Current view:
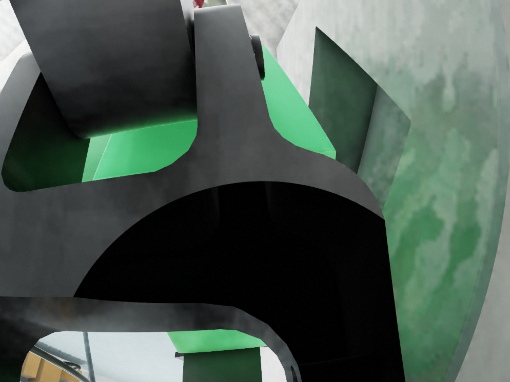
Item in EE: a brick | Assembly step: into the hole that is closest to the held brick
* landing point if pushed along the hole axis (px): (321, 188)
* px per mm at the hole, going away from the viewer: 1.0
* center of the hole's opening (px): (326, 178)
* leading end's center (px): (291, 188)
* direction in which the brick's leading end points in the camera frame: [0.99, -0.12, -0.10]
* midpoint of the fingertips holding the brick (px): (207, 204)
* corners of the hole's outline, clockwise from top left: (315, 25), (411, 121), (317, 348), (295, 197)
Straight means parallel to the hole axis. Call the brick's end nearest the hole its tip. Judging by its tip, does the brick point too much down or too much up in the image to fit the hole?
up
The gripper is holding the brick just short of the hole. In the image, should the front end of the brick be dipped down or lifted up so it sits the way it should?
down
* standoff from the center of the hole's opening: 8.5 mm
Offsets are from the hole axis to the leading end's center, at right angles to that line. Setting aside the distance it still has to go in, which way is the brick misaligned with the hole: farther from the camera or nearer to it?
Farther
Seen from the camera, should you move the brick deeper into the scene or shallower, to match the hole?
Shallower
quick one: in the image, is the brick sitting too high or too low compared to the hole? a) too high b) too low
b
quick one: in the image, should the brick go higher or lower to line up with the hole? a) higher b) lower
a
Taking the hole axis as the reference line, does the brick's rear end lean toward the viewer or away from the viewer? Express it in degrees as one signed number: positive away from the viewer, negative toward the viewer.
-0.7
